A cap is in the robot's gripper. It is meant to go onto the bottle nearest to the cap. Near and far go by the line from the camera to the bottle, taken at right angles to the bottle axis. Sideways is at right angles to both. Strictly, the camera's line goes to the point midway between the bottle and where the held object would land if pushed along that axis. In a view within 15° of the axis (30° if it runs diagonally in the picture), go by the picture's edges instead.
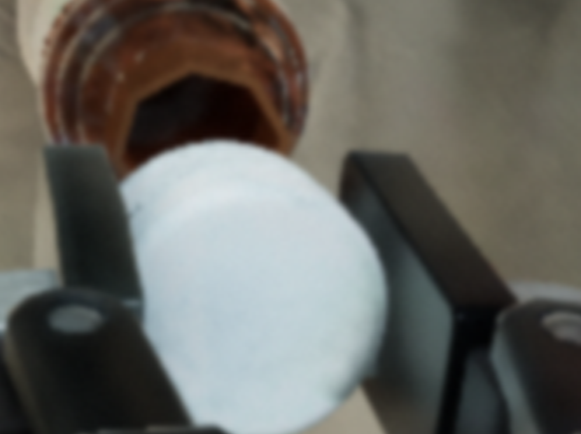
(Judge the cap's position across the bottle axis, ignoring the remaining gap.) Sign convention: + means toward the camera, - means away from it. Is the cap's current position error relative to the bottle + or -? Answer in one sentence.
The error is -.
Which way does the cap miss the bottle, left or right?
left
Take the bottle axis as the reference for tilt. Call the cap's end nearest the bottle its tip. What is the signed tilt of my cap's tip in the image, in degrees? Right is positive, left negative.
-5°
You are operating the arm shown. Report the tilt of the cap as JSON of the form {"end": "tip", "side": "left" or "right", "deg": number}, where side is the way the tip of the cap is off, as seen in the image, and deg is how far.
{"end": "tip", "side": "left", "deg": 5}
